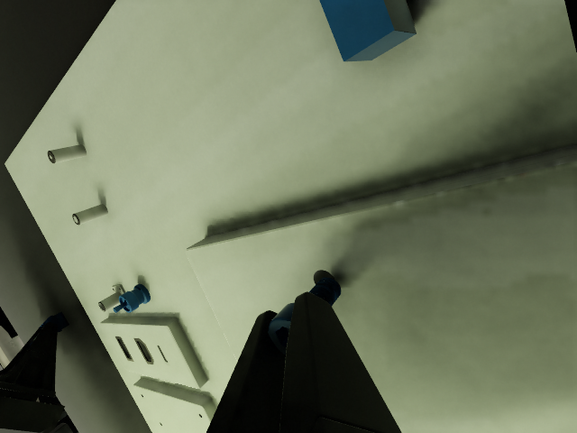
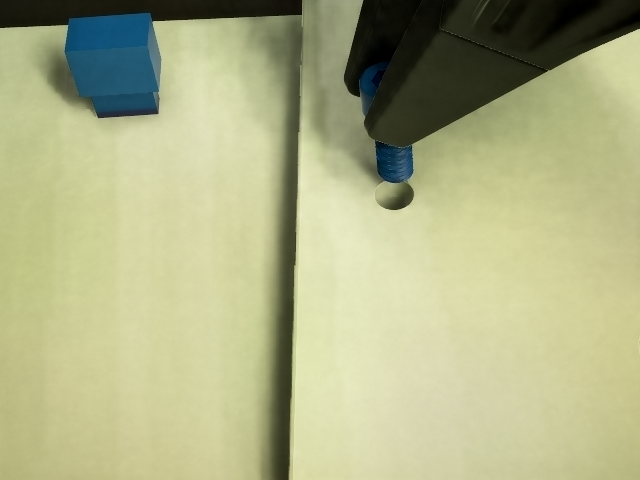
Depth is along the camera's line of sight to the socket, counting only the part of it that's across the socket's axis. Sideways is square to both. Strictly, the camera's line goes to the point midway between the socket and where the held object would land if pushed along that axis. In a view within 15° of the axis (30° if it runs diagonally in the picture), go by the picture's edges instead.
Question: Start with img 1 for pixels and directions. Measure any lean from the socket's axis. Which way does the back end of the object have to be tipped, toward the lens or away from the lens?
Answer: Away from the lens

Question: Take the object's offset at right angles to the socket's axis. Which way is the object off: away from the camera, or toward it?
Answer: toward

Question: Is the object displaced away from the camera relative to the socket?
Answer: No

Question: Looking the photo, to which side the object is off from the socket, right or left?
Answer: Right

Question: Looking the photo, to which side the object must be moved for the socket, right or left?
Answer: Left

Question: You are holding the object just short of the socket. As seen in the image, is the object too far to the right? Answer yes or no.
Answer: Yes
